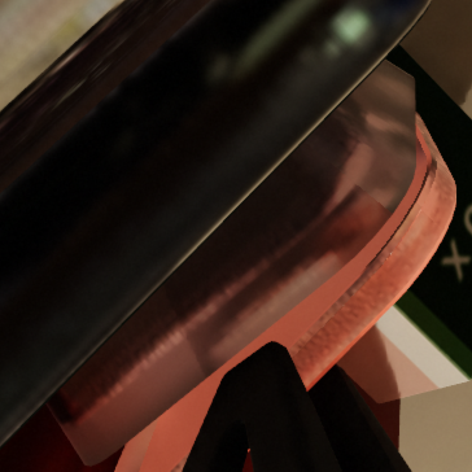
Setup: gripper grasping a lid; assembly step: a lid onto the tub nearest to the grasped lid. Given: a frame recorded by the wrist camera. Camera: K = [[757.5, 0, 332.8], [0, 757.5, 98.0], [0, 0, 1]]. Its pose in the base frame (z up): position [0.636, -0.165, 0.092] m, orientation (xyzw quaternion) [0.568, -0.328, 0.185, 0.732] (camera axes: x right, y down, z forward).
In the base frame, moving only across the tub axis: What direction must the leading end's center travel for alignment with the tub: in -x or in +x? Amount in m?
+x, 0.0063 m

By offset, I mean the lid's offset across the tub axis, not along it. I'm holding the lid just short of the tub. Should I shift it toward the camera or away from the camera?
I should shift it toward the camera.

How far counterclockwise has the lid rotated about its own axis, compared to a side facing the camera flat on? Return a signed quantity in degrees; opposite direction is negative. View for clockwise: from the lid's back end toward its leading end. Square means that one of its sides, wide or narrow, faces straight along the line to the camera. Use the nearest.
21

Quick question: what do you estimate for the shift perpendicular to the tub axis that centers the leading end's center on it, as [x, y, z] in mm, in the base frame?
[6.3, 2.8, 0.0]

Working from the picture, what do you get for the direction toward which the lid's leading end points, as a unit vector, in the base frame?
[-0.07, 0.01, -1.00]

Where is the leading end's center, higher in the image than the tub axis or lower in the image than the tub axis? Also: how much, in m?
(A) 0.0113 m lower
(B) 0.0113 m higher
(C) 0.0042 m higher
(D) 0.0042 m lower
D

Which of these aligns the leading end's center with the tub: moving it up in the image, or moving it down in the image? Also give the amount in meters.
up, 0.0042 m

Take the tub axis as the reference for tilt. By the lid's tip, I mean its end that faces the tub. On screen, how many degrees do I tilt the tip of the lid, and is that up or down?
4°, up

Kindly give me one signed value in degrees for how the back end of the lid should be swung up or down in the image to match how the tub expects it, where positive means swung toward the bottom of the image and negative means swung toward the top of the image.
+4°

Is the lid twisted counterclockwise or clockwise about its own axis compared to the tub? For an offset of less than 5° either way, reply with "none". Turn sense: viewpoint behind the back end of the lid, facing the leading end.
clockwise

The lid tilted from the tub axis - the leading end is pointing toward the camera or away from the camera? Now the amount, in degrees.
away, 1°

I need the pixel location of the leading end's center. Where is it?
(272, 268)

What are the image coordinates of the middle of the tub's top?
(268, 241)

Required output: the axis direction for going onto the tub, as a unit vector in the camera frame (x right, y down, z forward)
[-0.69, -0.71, -0.14]

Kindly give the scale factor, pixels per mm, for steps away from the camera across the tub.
0.9

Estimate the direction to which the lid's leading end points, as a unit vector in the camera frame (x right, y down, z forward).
[-0.74, -0.66, -0.13]

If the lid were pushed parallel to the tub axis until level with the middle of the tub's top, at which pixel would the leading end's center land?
(253, 250)

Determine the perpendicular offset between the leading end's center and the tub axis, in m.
0.0069 m
